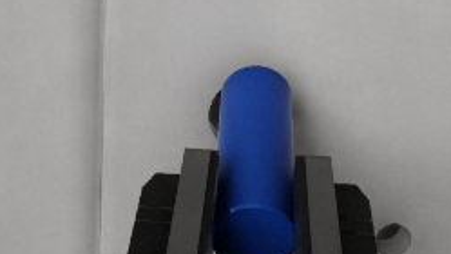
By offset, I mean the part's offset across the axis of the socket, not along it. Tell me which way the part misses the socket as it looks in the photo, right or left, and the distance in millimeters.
Right, 3.8 millimeters
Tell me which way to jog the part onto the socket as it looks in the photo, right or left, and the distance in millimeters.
Left, 3.8 millimeters
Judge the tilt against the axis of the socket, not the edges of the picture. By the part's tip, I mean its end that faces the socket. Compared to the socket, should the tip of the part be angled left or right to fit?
Left.
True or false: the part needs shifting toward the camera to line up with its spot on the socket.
False
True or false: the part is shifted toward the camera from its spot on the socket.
True
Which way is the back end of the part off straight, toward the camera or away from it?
Away from the camera, by 10°.
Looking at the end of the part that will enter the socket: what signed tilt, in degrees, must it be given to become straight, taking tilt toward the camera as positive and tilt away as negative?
-10°
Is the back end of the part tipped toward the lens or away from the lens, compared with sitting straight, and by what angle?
Away from the lens, 10°
